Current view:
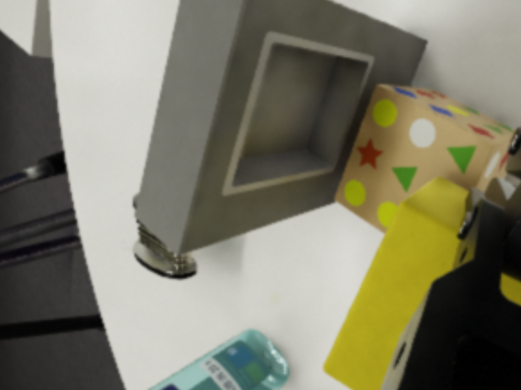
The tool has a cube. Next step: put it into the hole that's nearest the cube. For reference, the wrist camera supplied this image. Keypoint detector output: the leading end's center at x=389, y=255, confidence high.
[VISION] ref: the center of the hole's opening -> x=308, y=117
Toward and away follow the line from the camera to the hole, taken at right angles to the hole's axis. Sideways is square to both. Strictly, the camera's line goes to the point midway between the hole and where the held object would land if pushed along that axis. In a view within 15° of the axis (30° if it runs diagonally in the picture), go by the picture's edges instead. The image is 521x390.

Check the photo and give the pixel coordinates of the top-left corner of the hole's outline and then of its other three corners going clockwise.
x=272, y=41, x=369, y=62, x=331, y=167, x=230, y=187

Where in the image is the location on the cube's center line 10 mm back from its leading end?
x=417, y=271

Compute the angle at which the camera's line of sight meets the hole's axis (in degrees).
53

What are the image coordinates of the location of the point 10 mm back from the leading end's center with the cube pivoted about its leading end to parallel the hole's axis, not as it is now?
x=415, y=273

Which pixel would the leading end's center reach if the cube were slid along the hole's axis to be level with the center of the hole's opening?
x=265, y=169

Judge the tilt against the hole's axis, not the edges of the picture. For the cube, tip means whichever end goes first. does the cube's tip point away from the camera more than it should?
no

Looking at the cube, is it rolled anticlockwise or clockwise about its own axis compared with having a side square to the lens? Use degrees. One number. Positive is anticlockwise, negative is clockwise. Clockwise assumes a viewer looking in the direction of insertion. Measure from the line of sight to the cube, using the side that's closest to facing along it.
+25

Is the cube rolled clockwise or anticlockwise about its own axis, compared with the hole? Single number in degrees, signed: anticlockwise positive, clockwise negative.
-8
